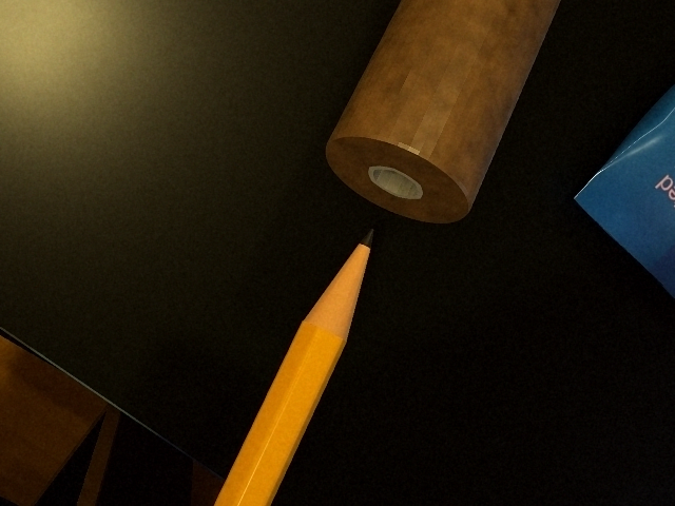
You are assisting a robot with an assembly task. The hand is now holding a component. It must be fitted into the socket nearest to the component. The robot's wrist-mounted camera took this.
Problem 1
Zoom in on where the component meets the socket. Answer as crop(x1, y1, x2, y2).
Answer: crop(200, 110, 520, 430)
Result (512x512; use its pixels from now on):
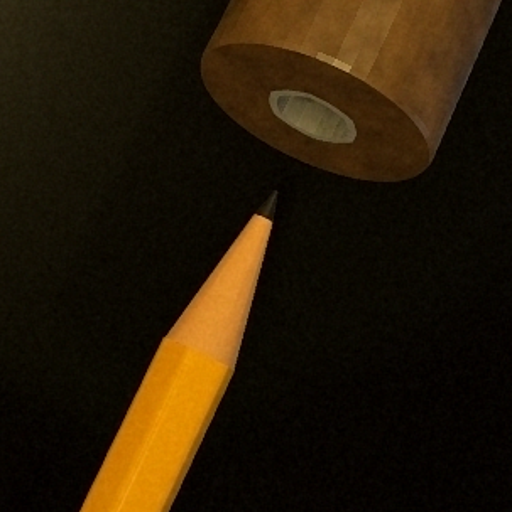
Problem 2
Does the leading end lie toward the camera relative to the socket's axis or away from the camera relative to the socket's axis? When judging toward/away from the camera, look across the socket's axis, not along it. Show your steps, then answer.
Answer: Leading end at [276, 190], socket at [312, 117]
Gap along the axis ≈ 10.2 mm
Pushed straight in, it lands at [318, 101]
Its miss has a component of 16.9 px toward the camera
Scale that way ≈ 4.14 px/mm
Offset = 16.9 / 4.14 = 4.1 mm
Answer: toward
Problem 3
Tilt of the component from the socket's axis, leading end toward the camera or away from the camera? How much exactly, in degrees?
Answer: 7° toward
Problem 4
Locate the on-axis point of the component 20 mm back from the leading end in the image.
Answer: [185, 383]
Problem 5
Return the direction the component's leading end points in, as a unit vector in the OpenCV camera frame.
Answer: [0.43, -0.89, 0.16]
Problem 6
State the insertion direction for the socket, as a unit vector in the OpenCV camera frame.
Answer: [0.42, -0.86, 0.28]
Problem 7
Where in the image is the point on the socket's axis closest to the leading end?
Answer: [271, 203]
